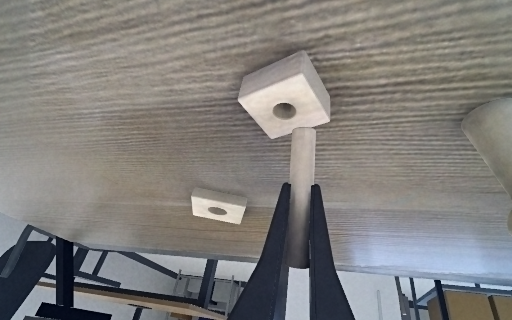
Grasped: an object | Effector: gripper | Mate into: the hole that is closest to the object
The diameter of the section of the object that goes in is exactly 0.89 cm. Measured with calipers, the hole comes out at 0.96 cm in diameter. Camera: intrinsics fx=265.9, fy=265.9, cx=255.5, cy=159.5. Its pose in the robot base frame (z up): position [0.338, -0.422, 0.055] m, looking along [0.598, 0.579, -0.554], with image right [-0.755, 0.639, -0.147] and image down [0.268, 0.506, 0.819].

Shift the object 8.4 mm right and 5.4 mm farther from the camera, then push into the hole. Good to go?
Not yet. That move goes the wrong way. Swing the object's tail end 3 deg left and 25 deg closer to the camera, pivoting on its leading end. Move the object 8.4 mm left and 5.4 mm farther from the camera. Then guide it straight in.
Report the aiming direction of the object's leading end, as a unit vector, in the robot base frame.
[-0.22, -0.37, -0.90]
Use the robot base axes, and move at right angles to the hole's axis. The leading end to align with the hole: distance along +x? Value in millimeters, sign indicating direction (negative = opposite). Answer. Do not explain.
10.0
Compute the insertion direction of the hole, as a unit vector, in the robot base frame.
[0.00, 0.00, -1.00]
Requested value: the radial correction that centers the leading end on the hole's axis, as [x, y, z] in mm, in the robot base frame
[10.0, -0.8, 0.0]
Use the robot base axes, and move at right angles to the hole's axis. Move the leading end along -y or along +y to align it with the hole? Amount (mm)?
0.8 mm -y
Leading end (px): (303, 129)
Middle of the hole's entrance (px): (284, 112)
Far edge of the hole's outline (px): (283, 120)
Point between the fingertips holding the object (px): (302, 190)
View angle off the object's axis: 74 deg
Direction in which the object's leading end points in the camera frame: [0.06, -0.99, 0.15]
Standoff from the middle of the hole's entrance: 13.7 mm
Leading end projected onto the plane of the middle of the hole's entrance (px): (305, 104)
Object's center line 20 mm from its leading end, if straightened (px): (301, 174)
